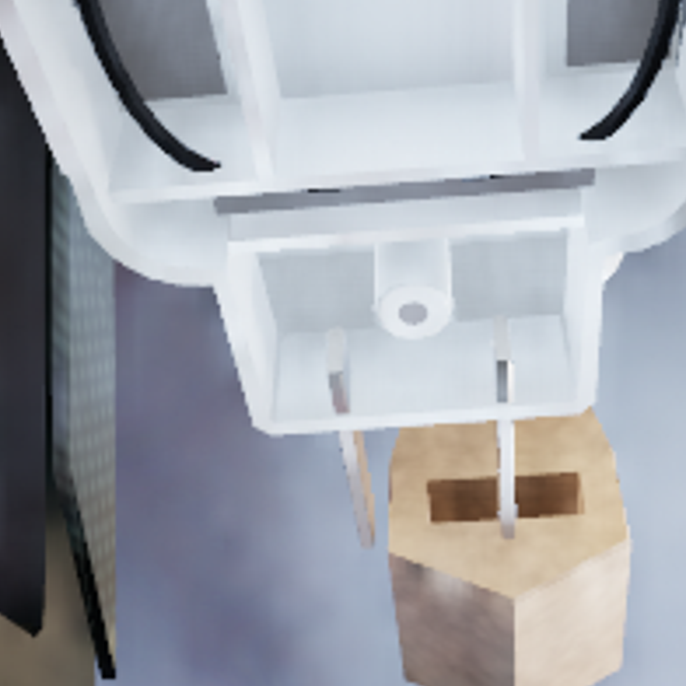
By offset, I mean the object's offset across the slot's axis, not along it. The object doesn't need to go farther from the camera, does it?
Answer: Yes, it does.
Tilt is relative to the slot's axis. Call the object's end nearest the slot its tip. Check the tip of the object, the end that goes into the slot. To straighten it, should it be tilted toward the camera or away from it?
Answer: Toward the camera
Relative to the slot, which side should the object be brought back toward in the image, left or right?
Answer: Right
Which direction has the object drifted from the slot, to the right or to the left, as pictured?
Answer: It has drifted to the left.
